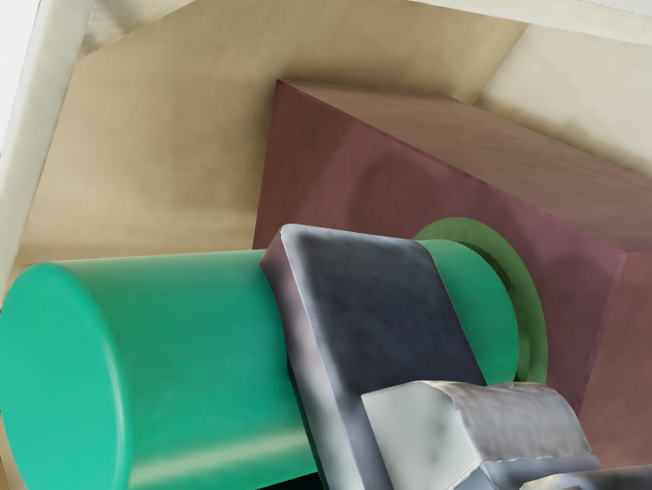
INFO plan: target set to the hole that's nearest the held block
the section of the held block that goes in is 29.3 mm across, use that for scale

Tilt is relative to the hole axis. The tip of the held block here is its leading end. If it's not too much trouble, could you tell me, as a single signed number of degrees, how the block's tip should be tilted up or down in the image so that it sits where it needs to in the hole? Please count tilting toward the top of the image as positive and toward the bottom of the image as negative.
-2.8°

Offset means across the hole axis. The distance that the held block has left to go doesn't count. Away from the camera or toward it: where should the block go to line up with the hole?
Away from it

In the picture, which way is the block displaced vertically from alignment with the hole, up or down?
Up

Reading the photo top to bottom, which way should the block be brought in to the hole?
Toward the bottom

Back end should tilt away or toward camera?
away

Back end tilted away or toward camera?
toward
